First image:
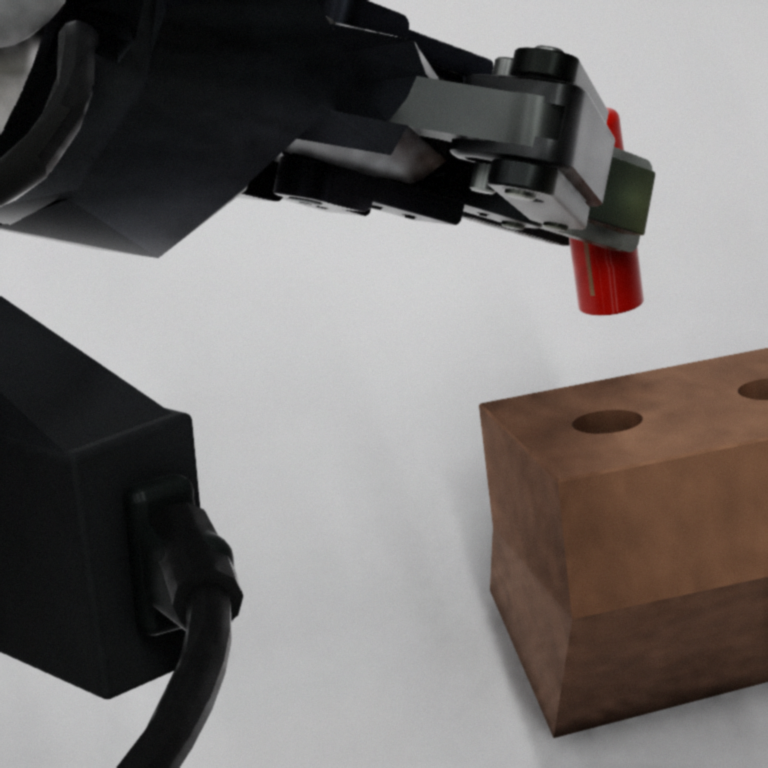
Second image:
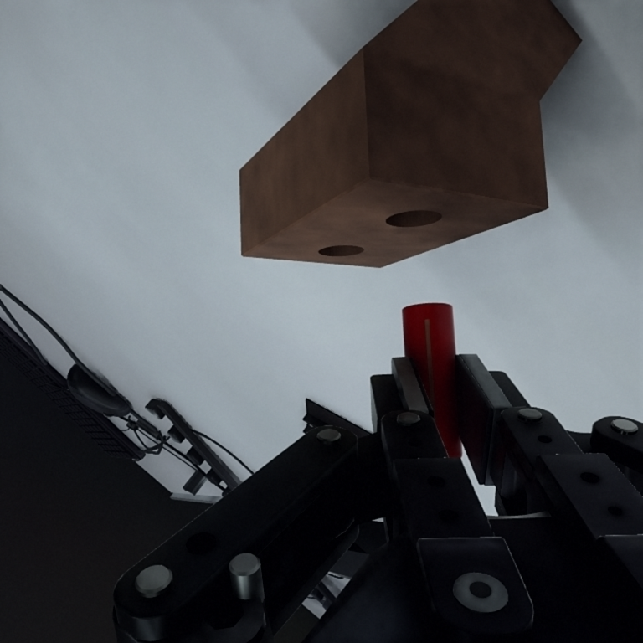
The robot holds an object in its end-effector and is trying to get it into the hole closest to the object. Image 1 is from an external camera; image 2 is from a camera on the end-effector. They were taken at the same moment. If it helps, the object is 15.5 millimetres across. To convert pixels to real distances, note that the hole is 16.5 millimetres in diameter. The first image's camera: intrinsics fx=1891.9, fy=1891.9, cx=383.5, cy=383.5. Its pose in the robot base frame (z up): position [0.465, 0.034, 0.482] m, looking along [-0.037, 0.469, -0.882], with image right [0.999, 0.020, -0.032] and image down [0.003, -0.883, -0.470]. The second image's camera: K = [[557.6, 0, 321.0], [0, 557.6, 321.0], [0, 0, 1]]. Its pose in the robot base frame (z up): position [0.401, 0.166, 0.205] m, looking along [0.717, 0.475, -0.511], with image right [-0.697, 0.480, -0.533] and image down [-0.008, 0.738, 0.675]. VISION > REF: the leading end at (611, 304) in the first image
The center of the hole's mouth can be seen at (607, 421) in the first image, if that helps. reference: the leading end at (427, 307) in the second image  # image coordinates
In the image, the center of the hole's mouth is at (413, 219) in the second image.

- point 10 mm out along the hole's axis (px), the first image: (603, 381)
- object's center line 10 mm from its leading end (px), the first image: (605, 264)
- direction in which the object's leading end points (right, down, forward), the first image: [0.17, 0.93, 0.33]
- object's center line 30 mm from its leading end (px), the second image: (433, 405)
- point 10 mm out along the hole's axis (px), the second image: (415, 252)
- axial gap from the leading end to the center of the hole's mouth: 2.5 cm
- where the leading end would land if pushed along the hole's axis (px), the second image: (422, 227)
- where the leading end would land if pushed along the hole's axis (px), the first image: (620, 406)
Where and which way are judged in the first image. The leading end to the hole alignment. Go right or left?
left
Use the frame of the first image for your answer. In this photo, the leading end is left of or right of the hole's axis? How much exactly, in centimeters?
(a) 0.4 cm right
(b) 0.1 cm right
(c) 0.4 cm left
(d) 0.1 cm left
a
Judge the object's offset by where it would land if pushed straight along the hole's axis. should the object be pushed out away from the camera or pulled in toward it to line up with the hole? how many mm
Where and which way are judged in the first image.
pulled in toward the camera, 10 mm
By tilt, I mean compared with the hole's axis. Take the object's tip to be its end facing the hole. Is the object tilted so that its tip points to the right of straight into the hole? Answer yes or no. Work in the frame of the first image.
yes
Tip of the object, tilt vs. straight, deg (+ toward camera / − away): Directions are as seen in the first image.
-3°
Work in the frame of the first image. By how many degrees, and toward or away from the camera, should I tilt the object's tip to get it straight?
3 degrees, toward the camera.
